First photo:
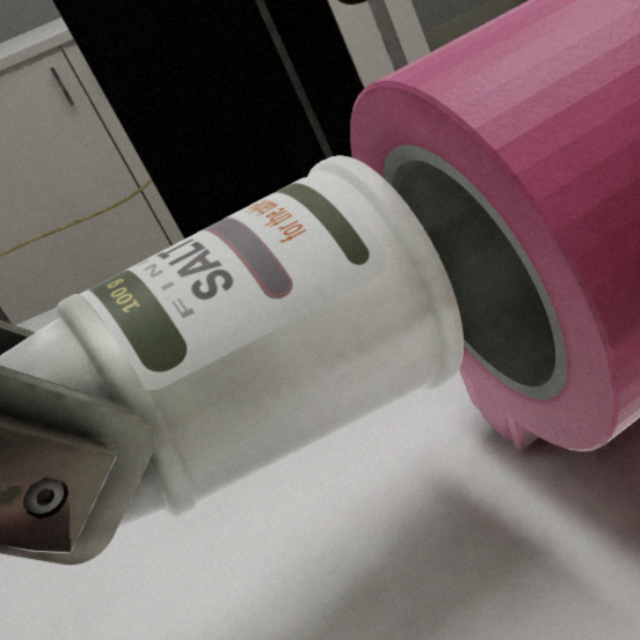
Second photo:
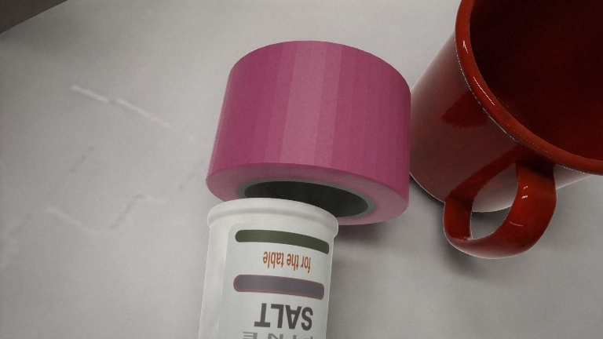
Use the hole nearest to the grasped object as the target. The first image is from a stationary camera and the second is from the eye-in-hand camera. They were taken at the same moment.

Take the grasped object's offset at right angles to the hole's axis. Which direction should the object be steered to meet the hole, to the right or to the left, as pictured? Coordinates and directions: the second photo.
It should be steered to the right.
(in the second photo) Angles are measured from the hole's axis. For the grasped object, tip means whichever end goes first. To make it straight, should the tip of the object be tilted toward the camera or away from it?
The tip should be tilted 4.6° toward the camera.
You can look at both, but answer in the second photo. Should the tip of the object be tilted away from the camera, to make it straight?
No
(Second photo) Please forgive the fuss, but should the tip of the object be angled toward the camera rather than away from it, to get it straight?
Yes
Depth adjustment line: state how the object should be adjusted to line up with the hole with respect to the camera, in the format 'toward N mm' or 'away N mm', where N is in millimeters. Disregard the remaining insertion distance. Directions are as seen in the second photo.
away 4.6 mm
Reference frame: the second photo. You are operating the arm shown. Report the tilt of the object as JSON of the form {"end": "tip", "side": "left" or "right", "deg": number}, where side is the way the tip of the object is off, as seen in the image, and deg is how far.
{"end": "tip", "side": "left", "deg": 2.5}
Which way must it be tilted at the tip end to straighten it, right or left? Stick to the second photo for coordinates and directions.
right
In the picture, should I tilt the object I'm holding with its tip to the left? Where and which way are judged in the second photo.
No
